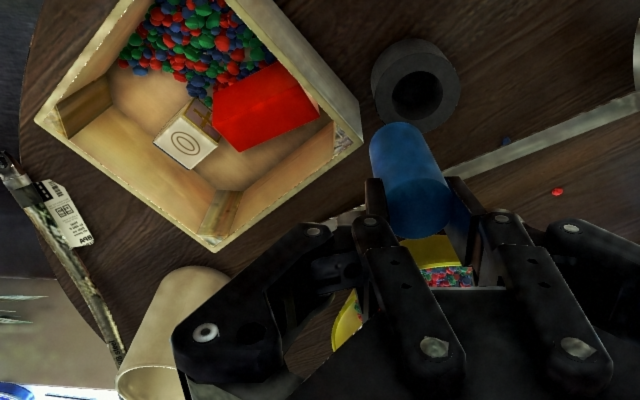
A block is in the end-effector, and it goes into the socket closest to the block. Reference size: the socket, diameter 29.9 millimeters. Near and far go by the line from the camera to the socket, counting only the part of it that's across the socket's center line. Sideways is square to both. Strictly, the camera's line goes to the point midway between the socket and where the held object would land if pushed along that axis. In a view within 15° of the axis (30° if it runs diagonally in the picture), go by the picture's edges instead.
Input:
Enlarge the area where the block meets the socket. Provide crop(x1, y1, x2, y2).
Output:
crop(310, 50, 530, 270)
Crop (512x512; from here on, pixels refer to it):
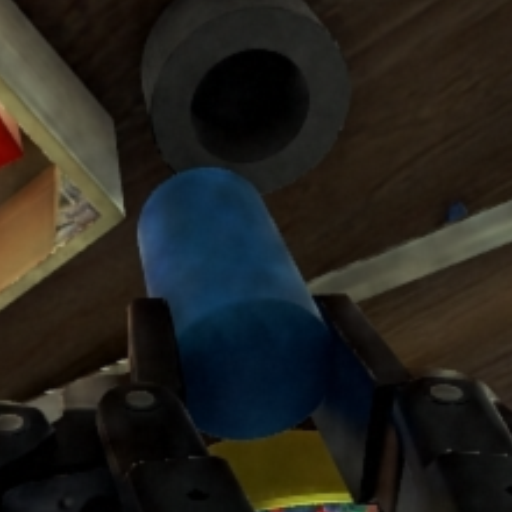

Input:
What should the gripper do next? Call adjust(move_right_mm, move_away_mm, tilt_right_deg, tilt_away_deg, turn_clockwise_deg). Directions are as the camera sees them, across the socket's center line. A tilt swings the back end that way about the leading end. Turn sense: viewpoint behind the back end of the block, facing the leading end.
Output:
adjust(19.6, -4.4, -2, 3, 0)
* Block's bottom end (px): (201, 227)
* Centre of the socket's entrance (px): (249, 108)
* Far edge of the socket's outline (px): (266, 158)
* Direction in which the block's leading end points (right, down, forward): [0.03, -0.53, 0.85]
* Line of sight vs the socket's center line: 24°
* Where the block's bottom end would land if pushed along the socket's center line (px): (181, 152)
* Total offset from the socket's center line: 20 mm
